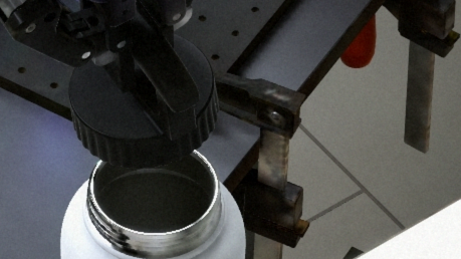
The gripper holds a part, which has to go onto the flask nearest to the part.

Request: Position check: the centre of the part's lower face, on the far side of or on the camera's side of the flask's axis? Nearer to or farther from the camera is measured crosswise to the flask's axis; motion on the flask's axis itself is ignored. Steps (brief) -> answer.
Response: Lower end at (145, 113), flask at (154, 186)
Gap along the axis ≈ 36.6 mm
Pushed straight on, it lands at (144, 164)
Its miss has a component of 21.7 px away from the camera
Scale that way ≈ 1.59 px/mm
Offset = 21.7 / 1.59 = 13.6 mm
So: far side
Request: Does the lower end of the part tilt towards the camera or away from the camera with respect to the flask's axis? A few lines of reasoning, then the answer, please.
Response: If it were straight, the part would be seen about 42° from end-on
It's seen about 40° from end-on
Its upper end leans 42 - 40 = 2° towards the camera, so its lower end points away from the camera
So: away
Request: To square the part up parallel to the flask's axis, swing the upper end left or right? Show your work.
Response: Lower end at (145, 113)
50 mm back along its center line: (137, 43)
If it were straight, that would be at (146, 40)
The difference has a component of 9.5 px left
At about 2.19 px/mm, that's 9.5 / 2.19 = 4.3 mm
Its upper end leans asin(4.3 / 50) = 5° that way, so its lower end points right
So: right
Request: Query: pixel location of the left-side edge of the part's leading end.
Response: (72, 116)
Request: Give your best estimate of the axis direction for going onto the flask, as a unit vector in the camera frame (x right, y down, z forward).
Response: [0.00, 0.67, 0.75]
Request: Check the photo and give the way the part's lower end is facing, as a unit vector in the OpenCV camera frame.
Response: [0.09, 0.64, 0.77]
